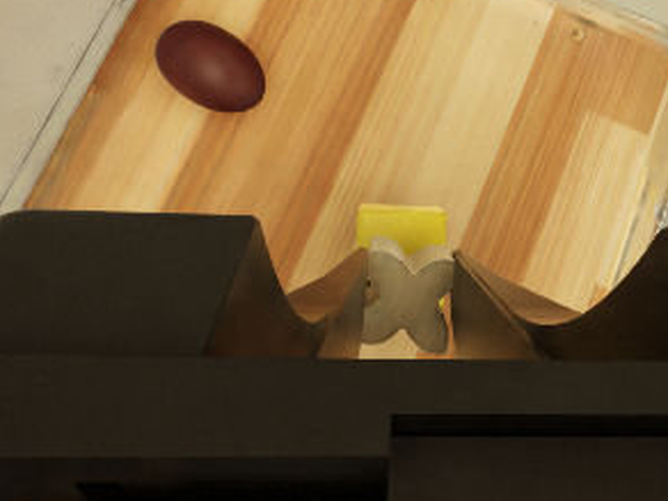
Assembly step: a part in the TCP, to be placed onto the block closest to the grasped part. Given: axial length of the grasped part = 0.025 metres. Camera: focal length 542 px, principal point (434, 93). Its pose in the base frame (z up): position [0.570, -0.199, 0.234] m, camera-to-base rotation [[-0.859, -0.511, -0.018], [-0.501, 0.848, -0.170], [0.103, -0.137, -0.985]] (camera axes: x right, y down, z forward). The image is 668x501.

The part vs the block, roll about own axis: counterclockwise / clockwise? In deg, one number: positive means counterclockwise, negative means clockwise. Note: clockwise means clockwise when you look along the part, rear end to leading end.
-7
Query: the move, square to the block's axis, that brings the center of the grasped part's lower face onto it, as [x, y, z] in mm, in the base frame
[3.8, -4.6, 0.0]
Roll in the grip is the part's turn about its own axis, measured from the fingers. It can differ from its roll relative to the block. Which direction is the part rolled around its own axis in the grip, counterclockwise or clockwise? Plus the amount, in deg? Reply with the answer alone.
Clockwise, 7 deg
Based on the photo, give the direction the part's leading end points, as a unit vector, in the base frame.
[0.00, -0.02, -1.00]
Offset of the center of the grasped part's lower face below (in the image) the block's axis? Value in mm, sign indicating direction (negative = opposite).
5.9
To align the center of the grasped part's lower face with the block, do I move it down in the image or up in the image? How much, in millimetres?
Up, 5.9 mm
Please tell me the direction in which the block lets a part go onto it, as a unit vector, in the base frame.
[0.00, 0.00, -1.00]
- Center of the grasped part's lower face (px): (404, 280)
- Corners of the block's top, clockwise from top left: (358, 209), (447, 212), (444, 308), (352, 307)
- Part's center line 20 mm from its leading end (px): (406, 296)
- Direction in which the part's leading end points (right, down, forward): [-0.09, 0.12, 0.99]
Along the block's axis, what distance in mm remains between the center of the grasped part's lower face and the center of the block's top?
Hard to tell from nearly end-on: about 0 to 6 mm. A side view would settle it.
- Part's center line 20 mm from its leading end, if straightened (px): (407, 295)
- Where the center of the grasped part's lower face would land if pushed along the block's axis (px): (403, 278)
